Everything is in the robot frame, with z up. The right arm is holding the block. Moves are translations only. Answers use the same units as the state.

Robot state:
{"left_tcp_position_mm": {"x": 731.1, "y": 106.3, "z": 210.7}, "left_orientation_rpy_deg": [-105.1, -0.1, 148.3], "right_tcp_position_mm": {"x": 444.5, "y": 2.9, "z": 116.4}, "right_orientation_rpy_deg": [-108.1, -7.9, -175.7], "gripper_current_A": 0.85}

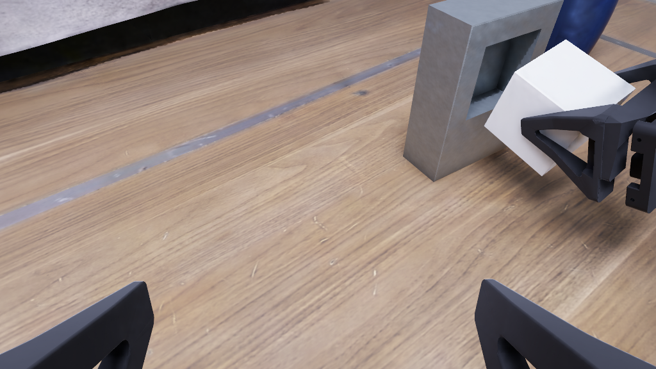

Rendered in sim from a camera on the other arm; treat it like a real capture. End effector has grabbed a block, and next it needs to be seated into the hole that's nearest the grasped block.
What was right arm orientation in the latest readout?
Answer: [-108.1, -7.9, -175.7]
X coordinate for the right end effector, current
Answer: 444.5
